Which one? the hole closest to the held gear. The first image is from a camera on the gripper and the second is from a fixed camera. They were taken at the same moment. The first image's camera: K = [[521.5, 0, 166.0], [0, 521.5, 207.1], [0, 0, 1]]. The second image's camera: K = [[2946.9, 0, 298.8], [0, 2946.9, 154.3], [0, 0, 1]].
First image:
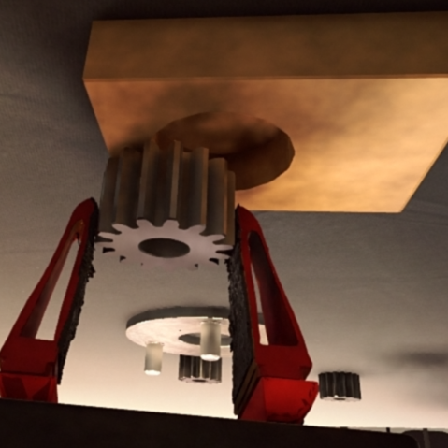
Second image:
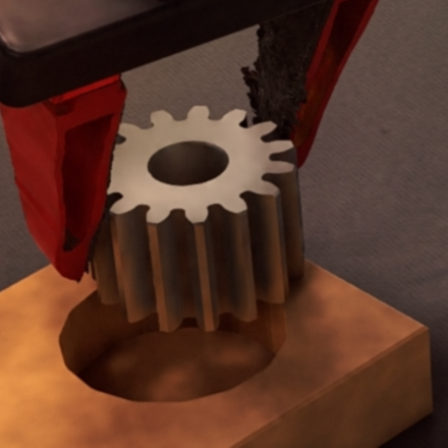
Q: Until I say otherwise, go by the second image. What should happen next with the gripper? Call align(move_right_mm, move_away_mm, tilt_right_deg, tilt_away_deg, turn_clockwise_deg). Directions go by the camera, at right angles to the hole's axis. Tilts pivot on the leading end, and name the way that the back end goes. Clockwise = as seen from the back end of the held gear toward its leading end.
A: align(-6.3, -18.8, 0, 0, 0)
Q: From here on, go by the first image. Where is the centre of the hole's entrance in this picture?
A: (220, 156)
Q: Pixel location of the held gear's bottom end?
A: (169, 176)
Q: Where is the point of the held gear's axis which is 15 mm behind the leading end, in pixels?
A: (166, 217)
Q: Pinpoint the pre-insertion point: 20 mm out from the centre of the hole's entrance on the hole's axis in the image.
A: (218, 215)
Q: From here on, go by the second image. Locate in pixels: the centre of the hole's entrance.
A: (173, 332)
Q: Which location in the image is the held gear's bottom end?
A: (199, 270)
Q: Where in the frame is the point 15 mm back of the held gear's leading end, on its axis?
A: (192, 207)
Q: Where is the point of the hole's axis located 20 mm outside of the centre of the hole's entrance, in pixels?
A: (164, 246)
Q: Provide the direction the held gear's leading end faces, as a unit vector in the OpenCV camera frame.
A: [0.07, 0.84, 0.54]
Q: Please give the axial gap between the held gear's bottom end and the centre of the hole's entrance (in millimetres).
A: 0.6
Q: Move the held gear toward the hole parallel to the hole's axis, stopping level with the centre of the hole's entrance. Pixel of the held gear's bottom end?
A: (199, 273)
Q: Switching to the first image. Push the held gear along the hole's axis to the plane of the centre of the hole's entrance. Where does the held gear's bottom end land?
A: (169, 174)
